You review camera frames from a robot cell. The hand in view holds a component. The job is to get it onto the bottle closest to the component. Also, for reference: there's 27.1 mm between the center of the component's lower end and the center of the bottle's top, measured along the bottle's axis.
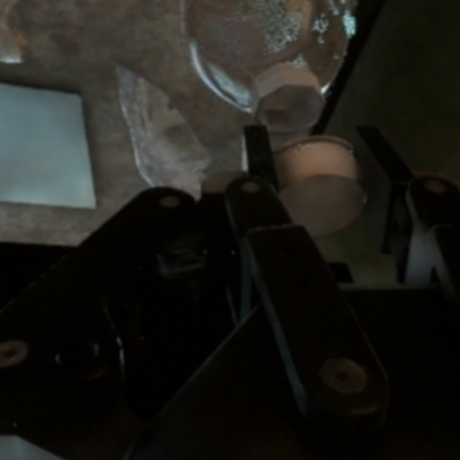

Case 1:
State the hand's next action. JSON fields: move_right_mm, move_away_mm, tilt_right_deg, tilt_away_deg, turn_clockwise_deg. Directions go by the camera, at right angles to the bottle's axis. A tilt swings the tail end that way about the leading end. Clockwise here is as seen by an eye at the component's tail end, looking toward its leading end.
{"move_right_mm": -0.6, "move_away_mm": 0.3, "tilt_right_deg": 1, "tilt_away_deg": 6, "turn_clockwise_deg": 0}

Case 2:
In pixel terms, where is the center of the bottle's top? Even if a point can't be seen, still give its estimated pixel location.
(289, 111)

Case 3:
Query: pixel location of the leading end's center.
(310, 172)

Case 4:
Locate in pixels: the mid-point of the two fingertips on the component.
(307, 155)

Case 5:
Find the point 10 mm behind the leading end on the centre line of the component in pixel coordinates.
(317, 196)

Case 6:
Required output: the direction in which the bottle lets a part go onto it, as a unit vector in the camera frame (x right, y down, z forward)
[-0.12, -0.71, 0.70]

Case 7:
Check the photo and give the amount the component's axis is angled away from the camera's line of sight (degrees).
47

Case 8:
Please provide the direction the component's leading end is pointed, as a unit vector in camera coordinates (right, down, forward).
[-0.07, -0.64, 0.76]

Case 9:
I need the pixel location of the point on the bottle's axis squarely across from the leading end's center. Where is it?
(308, 173)

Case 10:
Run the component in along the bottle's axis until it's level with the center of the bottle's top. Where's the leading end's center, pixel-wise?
(291, 110)

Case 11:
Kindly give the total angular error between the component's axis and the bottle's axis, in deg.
6
